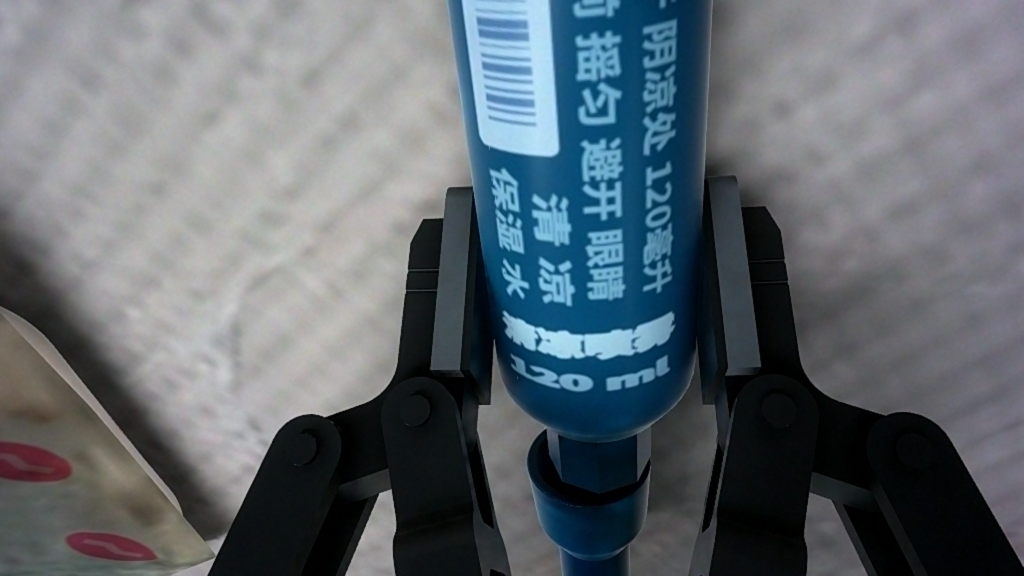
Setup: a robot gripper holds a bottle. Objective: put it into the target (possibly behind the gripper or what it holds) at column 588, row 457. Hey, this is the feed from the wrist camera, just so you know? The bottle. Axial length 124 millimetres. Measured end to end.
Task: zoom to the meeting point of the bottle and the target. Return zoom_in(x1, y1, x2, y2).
zoom_in(400, 106, 870, 576)
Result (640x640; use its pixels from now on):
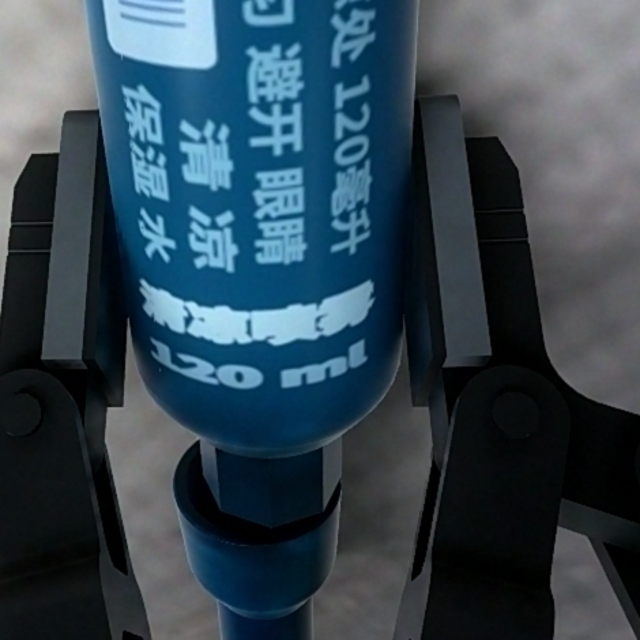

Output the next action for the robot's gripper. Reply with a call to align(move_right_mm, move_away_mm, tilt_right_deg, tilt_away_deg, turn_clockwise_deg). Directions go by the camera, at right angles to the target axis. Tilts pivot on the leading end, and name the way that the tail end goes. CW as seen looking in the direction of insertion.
align(-2.6, 2.2, 0, 0, 0)

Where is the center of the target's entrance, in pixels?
(256, 478)

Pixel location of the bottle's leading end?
(271, 474)

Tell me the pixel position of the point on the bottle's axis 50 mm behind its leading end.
(259, 213)

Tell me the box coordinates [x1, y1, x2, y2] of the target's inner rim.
[186, 428, 327, 533]

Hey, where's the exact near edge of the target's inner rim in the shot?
(259, 535)

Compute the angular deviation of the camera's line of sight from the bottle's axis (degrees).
44 deg

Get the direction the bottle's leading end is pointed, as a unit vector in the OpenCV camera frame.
[0.10, 0.83, 0.54]

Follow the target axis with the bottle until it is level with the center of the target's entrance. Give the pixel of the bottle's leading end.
(272, 487)

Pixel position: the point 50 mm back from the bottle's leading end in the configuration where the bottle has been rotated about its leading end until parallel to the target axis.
(256, 213)
